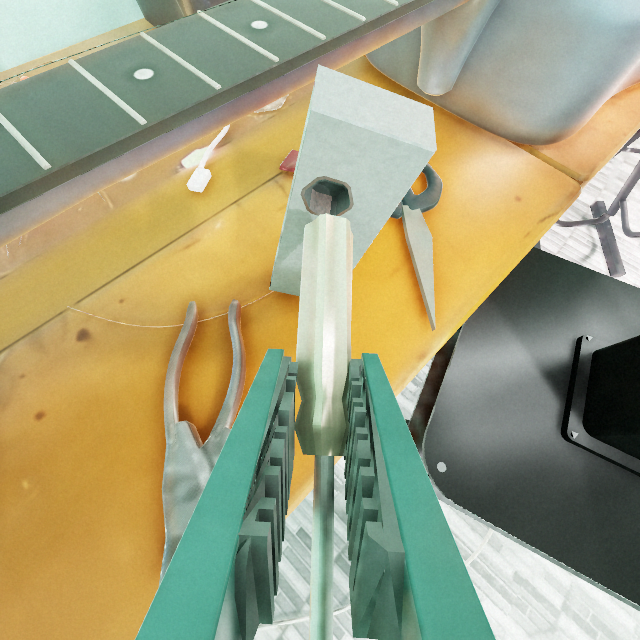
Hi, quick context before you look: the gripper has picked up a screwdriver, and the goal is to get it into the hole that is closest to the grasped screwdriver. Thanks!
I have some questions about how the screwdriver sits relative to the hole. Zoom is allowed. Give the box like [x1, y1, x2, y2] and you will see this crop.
[220, 60, 520, 360]
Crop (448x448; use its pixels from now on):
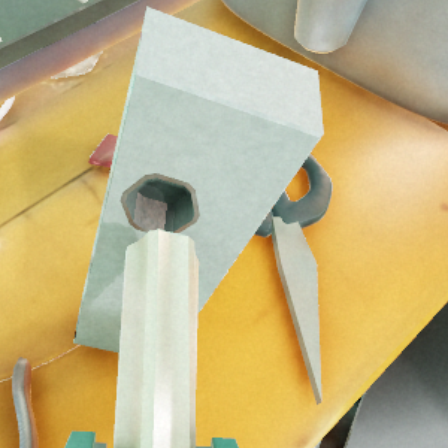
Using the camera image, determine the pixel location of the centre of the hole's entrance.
[160, 207]
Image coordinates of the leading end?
[163, 245]
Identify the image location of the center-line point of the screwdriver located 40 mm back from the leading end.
[158, 419]
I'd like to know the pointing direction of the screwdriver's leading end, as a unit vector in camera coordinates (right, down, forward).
[0.03, -0.91, 0.41]
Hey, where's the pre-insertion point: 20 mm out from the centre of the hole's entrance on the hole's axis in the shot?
[153, 272]
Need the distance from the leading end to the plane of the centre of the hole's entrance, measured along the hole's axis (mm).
19.1 mm
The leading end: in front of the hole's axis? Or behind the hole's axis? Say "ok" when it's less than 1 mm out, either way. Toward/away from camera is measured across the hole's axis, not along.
in front
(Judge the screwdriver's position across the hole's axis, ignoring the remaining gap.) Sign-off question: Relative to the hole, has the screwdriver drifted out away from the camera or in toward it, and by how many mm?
In toward the camera, 8.0 mm
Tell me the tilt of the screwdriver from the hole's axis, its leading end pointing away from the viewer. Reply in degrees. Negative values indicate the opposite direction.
1
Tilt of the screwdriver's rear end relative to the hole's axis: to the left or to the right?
right
